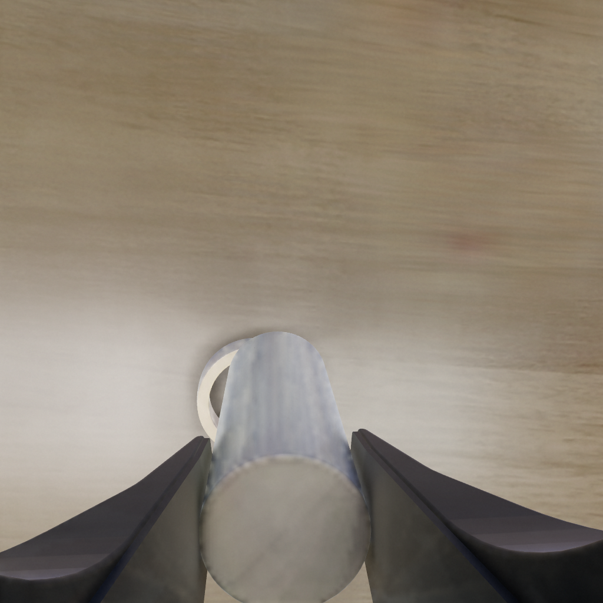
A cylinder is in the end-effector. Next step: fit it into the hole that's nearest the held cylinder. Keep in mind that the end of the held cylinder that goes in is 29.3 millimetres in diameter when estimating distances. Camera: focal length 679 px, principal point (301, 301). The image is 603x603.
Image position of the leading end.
(277, 378)
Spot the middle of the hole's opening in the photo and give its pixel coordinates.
(255, 402)
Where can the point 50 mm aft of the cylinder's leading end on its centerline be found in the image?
(281, 445)
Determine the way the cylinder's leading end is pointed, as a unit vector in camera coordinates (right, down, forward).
[-0.05, -0.19, 0.98]
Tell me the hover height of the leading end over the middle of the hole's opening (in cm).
3.6 cm
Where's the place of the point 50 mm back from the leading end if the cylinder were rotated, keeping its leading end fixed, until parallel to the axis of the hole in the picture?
(296, 437)
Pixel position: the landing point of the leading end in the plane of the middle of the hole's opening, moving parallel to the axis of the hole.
(268, 351)
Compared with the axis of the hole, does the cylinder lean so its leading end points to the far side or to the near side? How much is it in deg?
near side, 1 degree
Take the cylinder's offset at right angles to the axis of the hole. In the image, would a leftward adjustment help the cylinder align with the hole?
Yes
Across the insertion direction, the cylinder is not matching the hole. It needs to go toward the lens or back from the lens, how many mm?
Back from the lens, 17 mm.
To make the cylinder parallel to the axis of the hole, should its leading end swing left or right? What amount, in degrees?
left, 4 degrees
